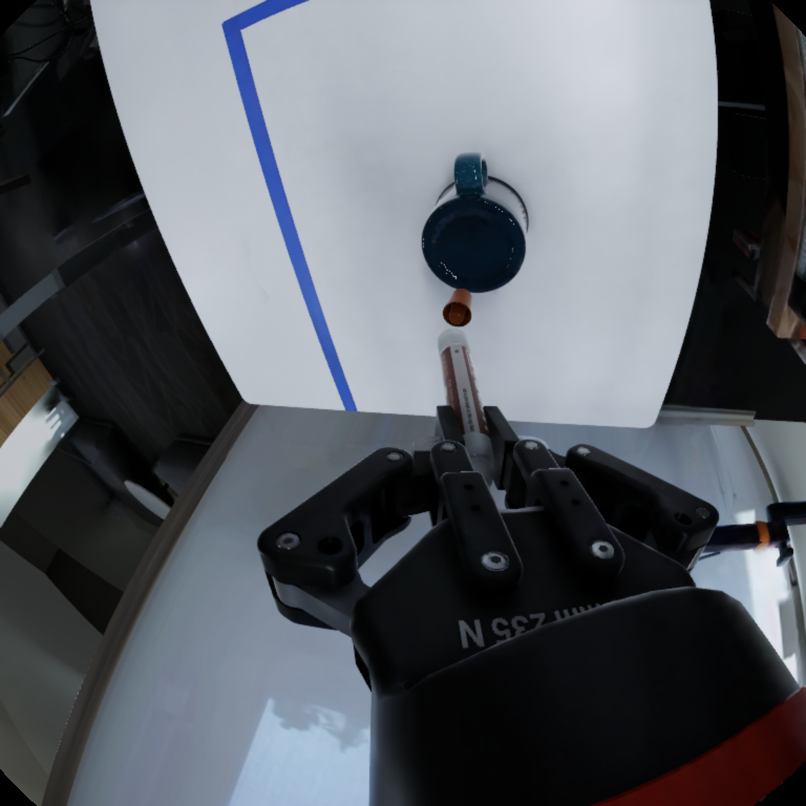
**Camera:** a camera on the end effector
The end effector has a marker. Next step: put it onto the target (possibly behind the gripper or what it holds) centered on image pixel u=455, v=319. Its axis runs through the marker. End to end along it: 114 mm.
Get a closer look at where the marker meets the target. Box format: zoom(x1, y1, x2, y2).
zoom(400, 310, 510, 420)
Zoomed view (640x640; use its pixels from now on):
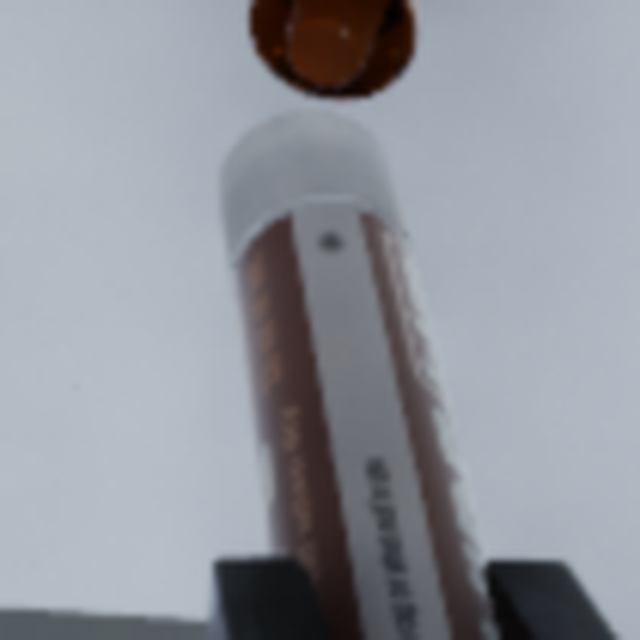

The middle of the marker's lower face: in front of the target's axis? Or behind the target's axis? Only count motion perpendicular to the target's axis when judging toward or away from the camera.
behind

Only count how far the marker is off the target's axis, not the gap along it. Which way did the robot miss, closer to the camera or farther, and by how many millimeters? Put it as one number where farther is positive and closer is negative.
+2.6 mm

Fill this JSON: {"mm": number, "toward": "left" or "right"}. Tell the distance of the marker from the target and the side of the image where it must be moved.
{"mm": 1.7, "toward": "left"}

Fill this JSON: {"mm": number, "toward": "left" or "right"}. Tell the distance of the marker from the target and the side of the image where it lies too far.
{"mm": 1.7, "toward": "right"}

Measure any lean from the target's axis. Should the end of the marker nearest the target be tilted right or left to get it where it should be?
right

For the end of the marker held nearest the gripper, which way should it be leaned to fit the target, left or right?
left

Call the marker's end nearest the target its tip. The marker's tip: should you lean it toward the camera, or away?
toward

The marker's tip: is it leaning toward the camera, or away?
away

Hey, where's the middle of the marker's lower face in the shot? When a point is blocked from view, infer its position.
(305,184)

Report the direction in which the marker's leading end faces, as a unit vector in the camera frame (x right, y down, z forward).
[0.00, -0.67, 0.74]

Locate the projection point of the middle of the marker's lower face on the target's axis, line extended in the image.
(294,159)

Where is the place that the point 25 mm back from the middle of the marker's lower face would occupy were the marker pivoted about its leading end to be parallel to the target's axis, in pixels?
(261,338)

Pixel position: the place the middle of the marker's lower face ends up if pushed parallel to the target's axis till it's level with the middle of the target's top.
(334,79)

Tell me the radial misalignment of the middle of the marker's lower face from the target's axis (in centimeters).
0.31
